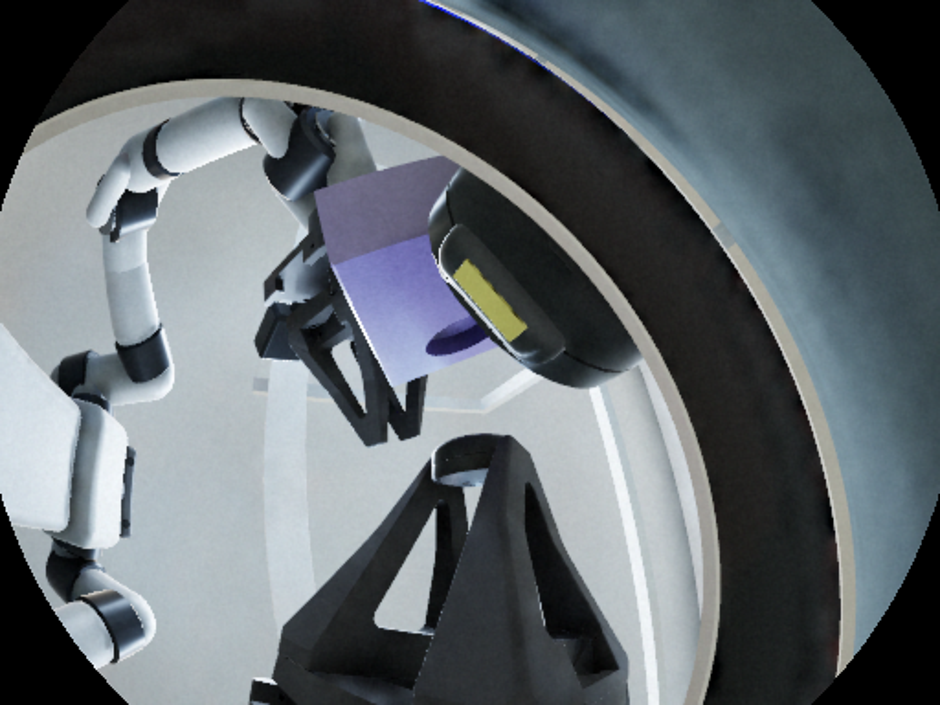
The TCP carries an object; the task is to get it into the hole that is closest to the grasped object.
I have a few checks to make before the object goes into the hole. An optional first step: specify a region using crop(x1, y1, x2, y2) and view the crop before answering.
crop(310, 290, 560, 540)
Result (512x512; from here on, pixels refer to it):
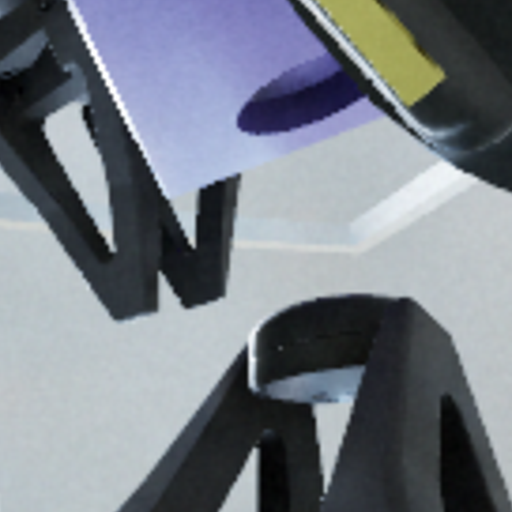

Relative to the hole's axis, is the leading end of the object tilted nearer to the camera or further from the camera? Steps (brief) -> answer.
If it were straight, the object would be seen about 88° from end-on
It's seen about 73° from end-on
Its rear end leans 88 - 73 = 15° nearer to the camera, so its leading end points further from the camera
=> Further

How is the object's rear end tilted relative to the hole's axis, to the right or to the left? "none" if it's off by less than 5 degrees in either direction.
Left

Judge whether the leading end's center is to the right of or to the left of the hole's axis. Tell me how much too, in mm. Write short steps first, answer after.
Leading end at (336, 312), hole at (319, 92)
Gap along the axis ≈ 36.2 mm
Pushed straight in, it lands at (253, 119)
Its miss has a component of 72.1 px to the left
Scale that way ≈ 5.69 px/mm
Offset = 72.1 / 5.69 = 12.7 mm
=> 12.7 mm left

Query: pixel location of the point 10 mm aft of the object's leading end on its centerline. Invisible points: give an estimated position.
(343, 371)

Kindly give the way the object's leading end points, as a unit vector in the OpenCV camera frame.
[-0.12, -0.84, 0.53]

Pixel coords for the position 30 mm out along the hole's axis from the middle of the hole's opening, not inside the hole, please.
(391, 247)
